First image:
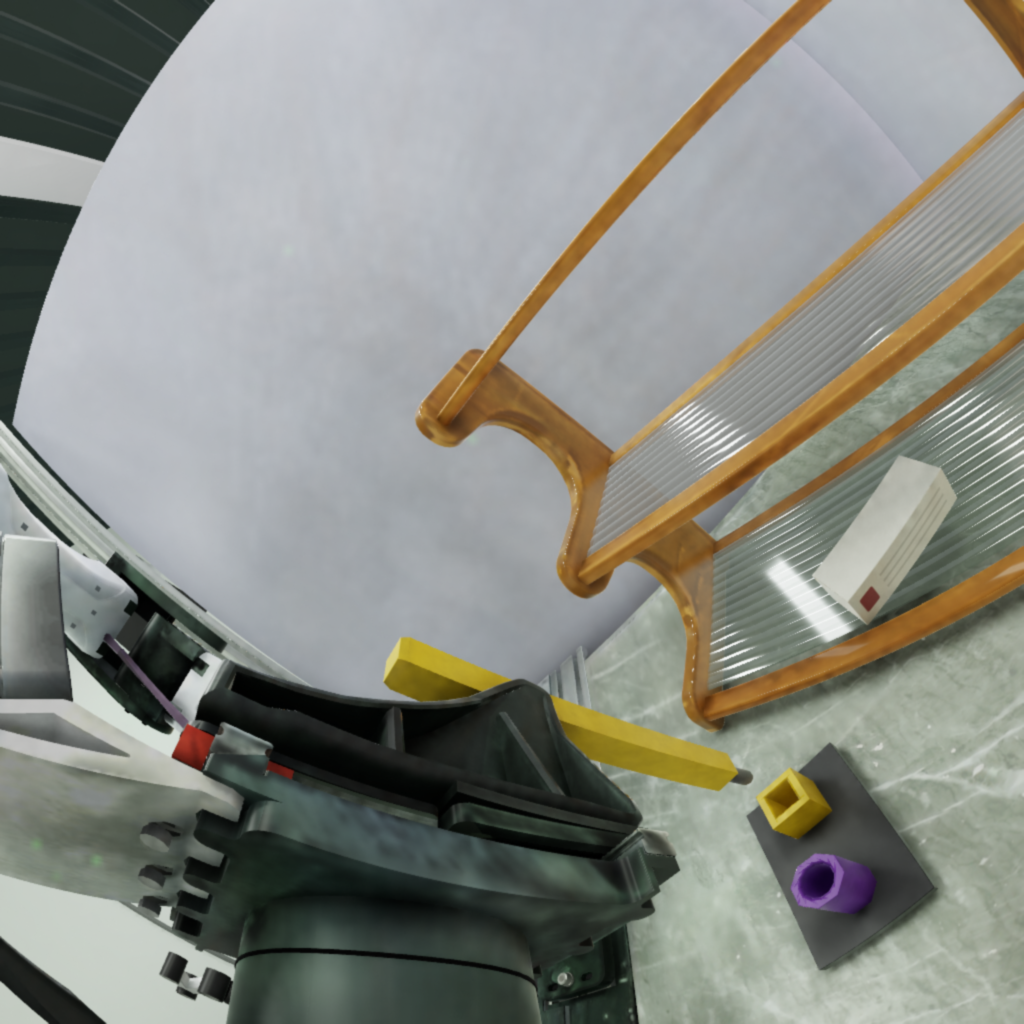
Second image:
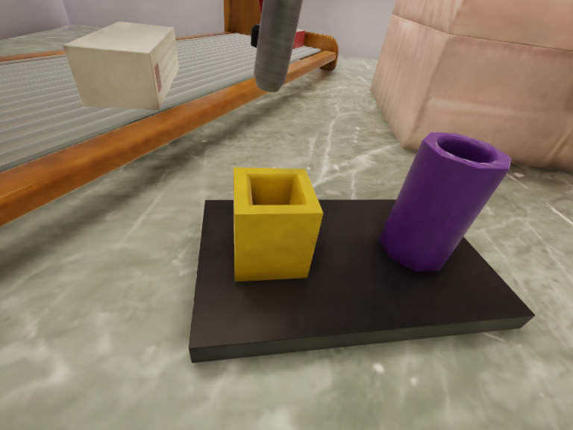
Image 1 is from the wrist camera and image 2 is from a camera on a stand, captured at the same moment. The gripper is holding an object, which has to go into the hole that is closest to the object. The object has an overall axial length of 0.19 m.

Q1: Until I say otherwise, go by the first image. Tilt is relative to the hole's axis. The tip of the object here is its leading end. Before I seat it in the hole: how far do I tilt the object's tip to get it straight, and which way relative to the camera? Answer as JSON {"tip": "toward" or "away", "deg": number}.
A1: {"tip": "toward", "deg": 2.2}
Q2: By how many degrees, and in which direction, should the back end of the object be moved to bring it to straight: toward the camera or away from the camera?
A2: 2.2°, away from the camera
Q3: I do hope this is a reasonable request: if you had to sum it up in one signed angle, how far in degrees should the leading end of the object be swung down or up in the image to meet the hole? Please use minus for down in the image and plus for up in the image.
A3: -8.5°
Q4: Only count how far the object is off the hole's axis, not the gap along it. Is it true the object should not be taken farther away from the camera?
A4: Yes
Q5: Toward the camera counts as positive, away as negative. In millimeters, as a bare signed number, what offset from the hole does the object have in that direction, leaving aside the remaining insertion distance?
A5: -4.4
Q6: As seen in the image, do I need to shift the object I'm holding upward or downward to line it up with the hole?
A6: downward
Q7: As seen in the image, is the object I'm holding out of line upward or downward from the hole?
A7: upward
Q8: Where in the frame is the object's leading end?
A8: (749, 778)
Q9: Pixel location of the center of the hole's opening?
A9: (781, 798)
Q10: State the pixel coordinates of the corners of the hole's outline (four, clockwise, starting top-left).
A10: (764, 797), (786, 777), (799, 798), (776, 818)
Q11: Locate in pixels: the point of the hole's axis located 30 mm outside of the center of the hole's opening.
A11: (753, 783)
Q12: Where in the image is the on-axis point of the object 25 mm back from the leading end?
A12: (719, 771)
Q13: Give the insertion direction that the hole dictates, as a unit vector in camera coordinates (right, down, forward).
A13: [0.79, 0.58, 0.21]
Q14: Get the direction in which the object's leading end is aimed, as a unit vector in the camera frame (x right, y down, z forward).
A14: [0.85, 0.45, 0.28]
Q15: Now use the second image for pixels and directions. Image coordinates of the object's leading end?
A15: (267, 87)
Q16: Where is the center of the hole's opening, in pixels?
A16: (274, 188)
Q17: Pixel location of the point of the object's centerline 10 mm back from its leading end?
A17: (275, 43)
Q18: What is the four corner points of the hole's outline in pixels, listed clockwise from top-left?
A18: (247, 174), (295, 174), (305, 203), (249, 204)
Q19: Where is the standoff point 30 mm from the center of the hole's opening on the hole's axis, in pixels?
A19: (284, 90)
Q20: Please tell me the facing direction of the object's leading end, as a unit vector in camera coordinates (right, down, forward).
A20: [-0.22, 0.69, 0.69]
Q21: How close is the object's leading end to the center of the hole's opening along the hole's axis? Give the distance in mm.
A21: 30.4 mm
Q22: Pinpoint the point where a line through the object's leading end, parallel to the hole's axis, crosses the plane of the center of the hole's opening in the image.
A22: (261, 189)
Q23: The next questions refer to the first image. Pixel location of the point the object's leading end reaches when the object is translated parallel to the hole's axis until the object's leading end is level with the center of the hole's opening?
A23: (777, 793)
